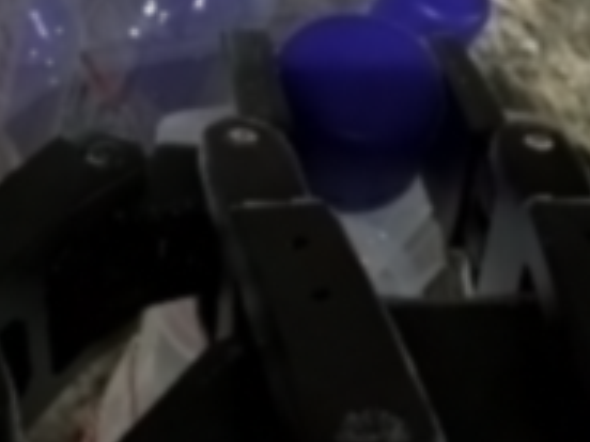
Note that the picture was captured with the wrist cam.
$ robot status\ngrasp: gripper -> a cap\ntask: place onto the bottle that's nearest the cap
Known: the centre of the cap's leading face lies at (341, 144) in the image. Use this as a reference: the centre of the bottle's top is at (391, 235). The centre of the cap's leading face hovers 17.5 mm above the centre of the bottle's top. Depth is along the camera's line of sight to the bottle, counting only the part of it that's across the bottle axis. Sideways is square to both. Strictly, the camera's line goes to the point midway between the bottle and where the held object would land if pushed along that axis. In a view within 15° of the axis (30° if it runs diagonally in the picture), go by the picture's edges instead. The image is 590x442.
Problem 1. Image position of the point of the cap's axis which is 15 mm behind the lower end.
(356, 91)

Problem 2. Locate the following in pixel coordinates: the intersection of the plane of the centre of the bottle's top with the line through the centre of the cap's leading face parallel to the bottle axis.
(305, 199)

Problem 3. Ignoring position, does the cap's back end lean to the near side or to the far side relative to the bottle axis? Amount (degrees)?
10° to the near side

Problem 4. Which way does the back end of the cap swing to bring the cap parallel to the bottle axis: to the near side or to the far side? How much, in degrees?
10° to the far side

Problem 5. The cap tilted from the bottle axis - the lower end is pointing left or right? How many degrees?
9° right

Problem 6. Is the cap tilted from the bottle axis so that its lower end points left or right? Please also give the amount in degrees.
9° right
